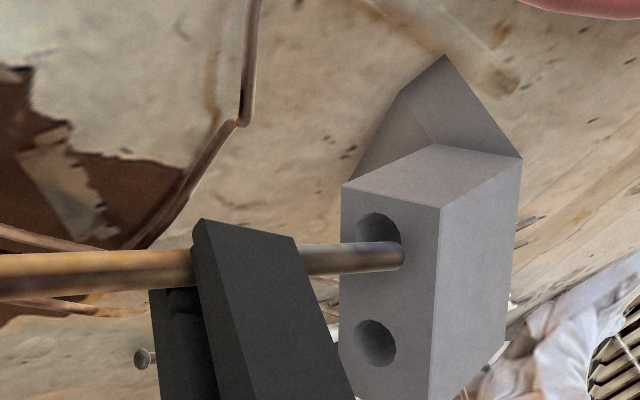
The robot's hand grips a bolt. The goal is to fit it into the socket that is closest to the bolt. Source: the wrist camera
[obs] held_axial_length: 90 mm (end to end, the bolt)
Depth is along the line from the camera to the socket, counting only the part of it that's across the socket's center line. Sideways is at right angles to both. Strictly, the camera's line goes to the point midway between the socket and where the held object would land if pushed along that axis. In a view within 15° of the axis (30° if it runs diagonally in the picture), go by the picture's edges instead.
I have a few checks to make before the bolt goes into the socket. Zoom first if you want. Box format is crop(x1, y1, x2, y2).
crop(290, 160, 510, 380)
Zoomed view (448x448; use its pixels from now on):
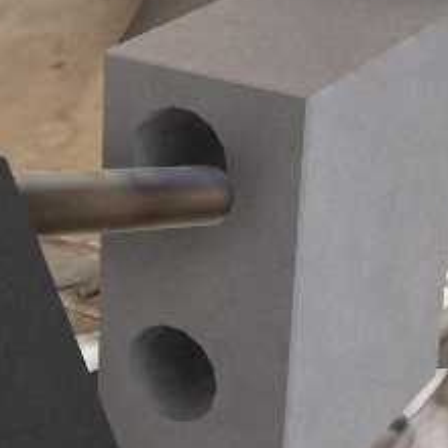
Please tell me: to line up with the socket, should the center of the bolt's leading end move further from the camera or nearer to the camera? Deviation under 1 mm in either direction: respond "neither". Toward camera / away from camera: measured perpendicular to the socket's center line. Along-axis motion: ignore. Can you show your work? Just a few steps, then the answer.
Leading end at [217, 194], socket at [179, 159]
Gap along the axis ≈ 1.3 mm
Pushed straight in, it lands at [224, 190]
Its miss has a component of 21.9 px nearer to the camera
Scale that way ≈ 8.3 px/mm
Offset = 21.9 / 8.3 = 2.6 mm
Answer: Further
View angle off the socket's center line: 37°
